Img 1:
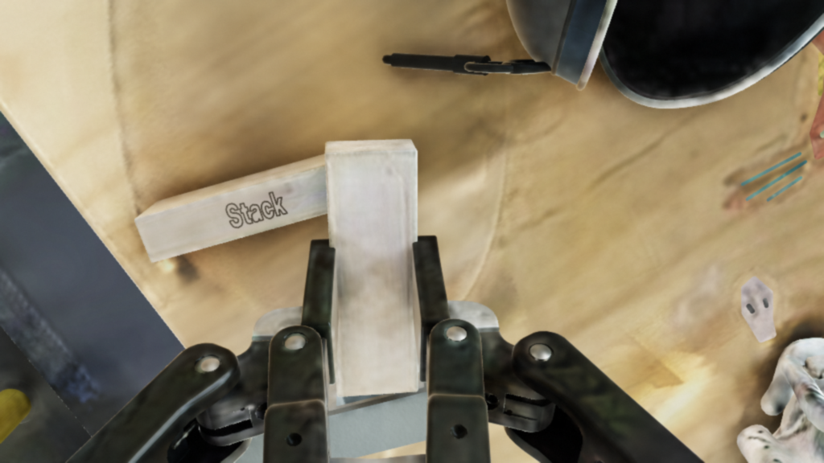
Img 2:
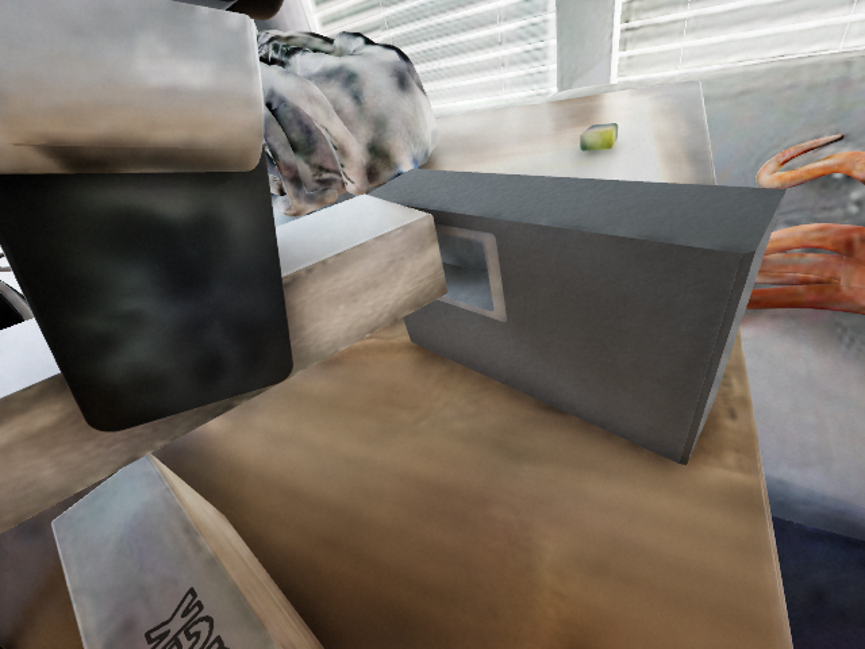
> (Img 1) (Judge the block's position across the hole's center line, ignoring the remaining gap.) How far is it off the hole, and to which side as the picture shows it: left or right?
0.6 mm to the right

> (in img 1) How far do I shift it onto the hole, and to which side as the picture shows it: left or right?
0.6 mm to the left

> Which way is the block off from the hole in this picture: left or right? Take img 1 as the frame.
right

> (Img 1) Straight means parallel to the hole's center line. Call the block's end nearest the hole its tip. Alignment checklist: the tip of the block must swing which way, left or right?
right

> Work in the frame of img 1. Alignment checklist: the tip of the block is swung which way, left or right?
left

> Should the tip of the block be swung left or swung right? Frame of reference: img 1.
It should be swung right.

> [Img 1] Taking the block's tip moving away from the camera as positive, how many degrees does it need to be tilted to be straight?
-5°

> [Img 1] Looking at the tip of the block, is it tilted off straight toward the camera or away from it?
Away

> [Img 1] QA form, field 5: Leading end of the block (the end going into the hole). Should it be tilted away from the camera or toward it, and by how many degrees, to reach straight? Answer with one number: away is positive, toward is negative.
-5°

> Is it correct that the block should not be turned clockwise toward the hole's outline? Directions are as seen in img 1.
No

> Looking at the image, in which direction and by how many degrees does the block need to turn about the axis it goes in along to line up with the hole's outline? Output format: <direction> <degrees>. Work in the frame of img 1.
clockwise 2

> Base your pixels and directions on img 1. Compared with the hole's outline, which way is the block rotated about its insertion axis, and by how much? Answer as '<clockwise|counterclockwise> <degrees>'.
counterclockwise 2

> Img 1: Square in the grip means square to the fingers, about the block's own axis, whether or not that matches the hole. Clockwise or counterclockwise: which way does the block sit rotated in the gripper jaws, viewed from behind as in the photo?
Counterclockwise

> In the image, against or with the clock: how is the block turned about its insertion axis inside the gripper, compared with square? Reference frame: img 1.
against the clock

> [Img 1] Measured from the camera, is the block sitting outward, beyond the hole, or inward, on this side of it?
Inward
